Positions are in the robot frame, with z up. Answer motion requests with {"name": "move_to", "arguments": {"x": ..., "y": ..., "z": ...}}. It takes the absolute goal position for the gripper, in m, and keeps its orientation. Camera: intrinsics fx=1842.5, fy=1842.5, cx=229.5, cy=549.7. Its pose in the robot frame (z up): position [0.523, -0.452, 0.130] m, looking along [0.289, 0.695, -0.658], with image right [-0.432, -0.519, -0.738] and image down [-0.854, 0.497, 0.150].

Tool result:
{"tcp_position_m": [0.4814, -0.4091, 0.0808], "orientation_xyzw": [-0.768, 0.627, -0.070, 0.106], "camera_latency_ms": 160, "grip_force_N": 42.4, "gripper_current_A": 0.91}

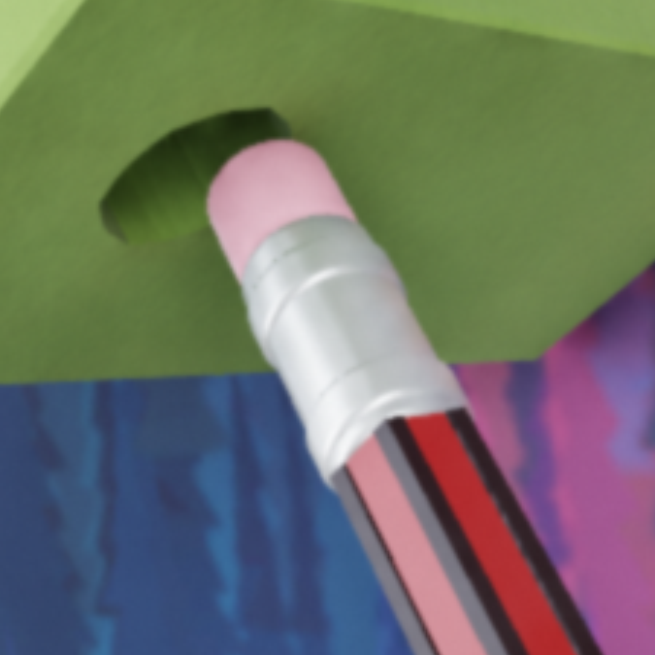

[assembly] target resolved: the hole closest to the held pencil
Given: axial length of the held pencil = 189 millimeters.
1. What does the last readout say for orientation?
[-0.768, 0.627, -0.070, 0.106]
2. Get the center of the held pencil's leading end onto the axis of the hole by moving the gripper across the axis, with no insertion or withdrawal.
{"name": "move_to", "arguments": {"x": 0.4814, "y": -0.4085, "z": 0.0848}}
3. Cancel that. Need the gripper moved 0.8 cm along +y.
{"name": "move_to", "arguments": {"x": 0.4814, "y": -0.4011, "z": 0.0808}}
